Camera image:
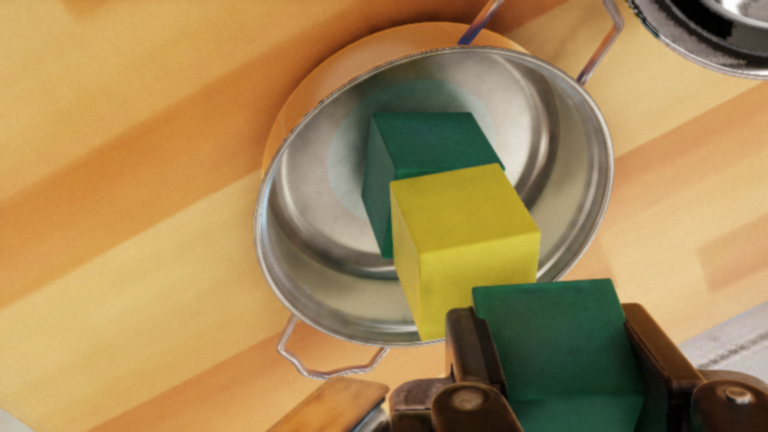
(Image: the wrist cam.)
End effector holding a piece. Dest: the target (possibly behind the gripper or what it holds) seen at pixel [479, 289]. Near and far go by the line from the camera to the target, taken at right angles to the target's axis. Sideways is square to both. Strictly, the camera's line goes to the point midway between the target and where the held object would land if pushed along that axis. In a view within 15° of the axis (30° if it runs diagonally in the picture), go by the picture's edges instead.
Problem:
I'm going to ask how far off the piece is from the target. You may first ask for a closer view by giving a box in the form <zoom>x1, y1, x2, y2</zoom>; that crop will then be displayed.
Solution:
<zoom>350, 112, 670, 432</zoom>
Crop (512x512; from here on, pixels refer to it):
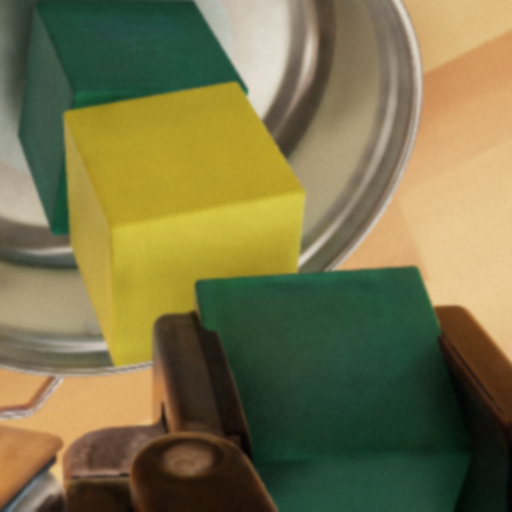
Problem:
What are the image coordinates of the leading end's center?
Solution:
[297, 344]
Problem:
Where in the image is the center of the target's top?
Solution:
[207, 284]
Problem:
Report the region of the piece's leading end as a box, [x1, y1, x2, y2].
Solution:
[189, 262, 418, 417]
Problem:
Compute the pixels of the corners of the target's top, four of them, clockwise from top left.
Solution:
[110, 228], [308, 191], [293, 334], [113, 371]
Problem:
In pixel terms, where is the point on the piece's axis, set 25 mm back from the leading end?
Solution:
[335, 501]
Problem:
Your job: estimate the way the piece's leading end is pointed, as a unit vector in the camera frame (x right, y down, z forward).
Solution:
[-0.04, -0.65, 0.76]
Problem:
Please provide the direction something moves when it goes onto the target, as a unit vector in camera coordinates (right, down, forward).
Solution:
[-0.22, -0.60, 0.77]
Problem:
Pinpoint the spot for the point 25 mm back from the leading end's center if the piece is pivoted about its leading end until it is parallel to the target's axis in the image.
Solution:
[374, 490]
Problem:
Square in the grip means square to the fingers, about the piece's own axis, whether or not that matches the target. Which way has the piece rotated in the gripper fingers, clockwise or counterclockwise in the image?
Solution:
Counterclockwise
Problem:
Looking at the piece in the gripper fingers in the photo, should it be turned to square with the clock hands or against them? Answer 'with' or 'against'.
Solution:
with
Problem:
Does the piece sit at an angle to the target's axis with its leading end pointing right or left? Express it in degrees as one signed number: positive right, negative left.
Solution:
11
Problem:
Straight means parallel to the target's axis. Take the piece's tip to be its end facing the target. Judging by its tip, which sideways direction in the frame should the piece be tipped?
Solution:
Left
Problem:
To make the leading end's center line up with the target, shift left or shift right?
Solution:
Left
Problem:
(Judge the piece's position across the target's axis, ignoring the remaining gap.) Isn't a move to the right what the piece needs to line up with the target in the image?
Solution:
No
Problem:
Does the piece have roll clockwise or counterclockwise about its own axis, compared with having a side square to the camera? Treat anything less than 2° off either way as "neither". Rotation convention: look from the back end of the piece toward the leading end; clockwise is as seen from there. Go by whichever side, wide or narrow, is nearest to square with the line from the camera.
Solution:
Clockwise
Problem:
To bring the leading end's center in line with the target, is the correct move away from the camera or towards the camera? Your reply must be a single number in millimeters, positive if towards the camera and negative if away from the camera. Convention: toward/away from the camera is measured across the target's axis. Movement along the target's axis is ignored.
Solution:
-1
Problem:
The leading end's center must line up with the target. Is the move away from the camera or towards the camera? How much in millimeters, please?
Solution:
Away, 1 mm
